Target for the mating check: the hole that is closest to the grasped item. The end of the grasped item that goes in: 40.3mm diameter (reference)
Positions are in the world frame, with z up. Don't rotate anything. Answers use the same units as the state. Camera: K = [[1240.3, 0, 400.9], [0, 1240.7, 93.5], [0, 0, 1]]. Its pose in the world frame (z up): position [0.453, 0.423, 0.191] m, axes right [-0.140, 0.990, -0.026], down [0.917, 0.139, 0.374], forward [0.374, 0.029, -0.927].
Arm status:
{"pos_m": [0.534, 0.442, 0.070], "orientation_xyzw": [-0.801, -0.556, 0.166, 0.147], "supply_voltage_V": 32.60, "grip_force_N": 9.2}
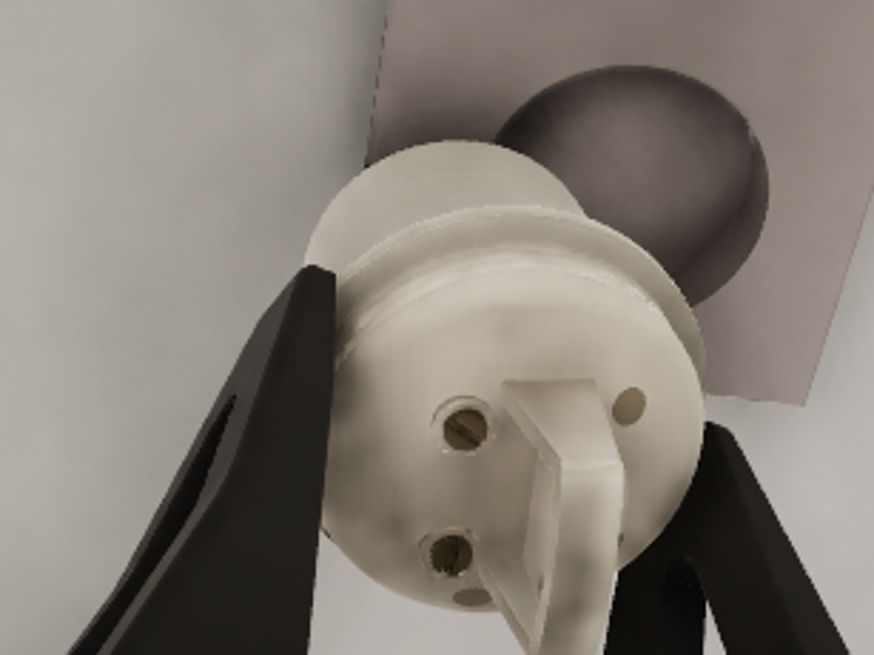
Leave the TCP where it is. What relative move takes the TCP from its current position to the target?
[0.000, 0.000, 0.000]

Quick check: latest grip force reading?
9.2 N
